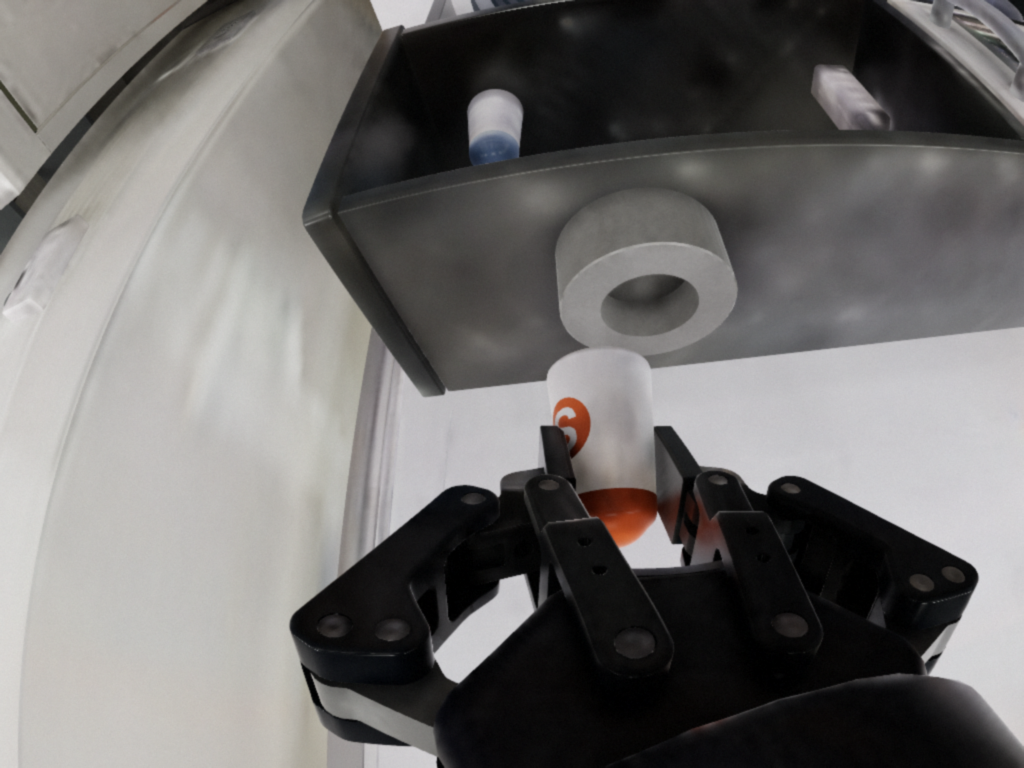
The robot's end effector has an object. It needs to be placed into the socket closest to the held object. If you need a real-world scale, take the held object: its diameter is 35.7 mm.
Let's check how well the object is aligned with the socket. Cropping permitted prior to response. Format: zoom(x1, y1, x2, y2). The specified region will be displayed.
zoom(360, 190, 770, 600)
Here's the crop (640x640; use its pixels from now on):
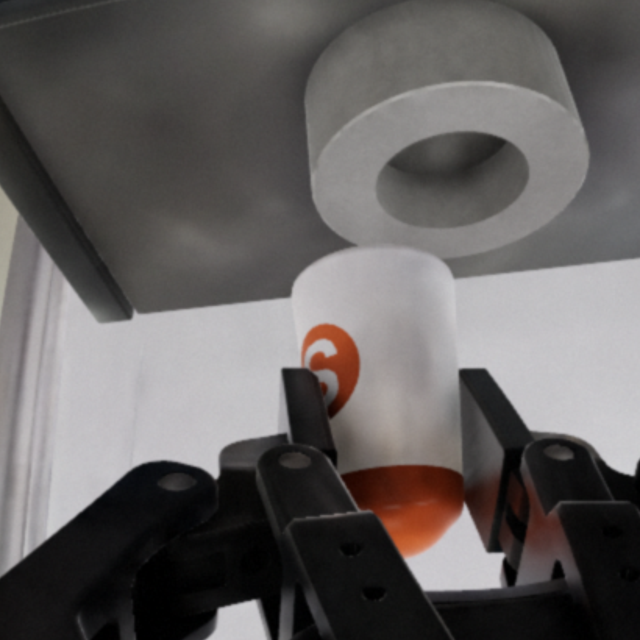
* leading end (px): (372, 284)
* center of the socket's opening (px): (452, 183)
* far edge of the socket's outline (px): (456, 227)
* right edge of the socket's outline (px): (529, 172)
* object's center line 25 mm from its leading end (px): (382, 389)
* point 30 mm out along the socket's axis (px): (473, 295)
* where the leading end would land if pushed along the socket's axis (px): (362, 198)
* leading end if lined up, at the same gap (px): (468, 269)
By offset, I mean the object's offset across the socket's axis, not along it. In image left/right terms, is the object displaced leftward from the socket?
Yes
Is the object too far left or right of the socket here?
left
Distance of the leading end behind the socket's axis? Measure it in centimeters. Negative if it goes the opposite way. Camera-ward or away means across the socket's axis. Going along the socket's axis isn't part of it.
0.1
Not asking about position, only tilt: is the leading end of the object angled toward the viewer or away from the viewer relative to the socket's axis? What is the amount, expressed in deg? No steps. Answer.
1° toward
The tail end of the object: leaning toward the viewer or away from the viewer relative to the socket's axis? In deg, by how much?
1° away
